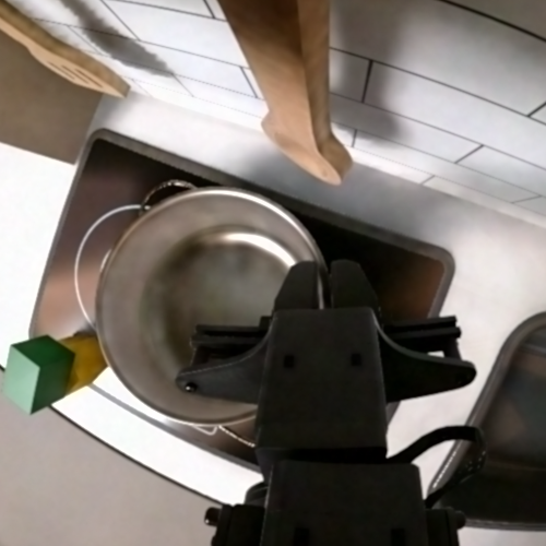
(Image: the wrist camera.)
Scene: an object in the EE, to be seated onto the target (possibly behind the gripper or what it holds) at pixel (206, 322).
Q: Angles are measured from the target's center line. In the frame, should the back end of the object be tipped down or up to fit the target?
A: down
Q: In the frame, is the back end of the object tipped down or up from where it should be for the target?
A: up
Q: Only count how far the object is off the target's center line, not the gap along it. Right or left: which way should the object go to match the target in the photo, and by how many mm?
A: Left, 21.0 mm
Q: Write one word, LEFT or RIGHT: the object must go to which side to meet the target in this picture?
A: LEFT
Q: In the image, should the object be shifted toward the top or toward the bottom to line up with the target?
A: Toward the bottom
